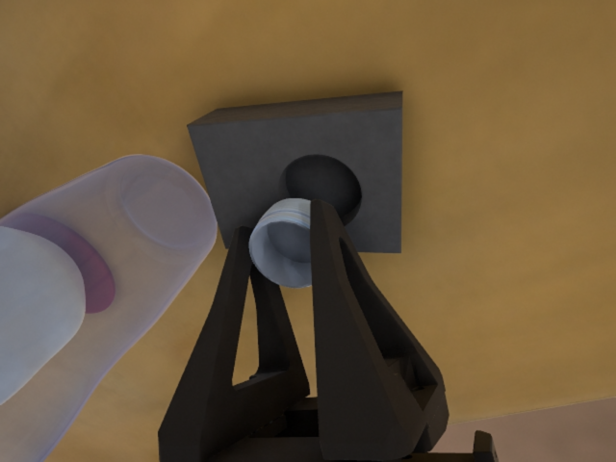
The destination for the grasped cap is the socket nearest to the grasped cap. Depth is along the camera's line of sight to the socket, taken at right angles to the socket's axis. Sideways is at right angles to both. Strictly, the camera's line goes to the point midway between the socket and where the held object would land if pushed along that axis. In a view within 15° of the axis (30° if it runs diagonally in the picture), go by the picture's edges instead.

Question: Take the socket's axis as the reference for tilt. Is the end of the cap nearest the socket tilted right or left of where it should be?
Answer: right
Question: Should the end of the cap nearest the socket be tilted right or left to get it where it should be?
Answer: left
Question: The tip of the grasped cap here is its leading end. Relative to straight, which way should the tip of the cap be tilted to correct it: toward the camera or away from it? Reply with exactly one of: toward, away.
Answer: toward
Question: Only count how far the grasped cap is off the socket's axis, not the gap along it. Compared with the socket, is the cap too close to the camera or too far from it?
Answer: Too far
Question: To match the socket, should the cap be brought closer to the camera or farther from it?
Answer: Closer
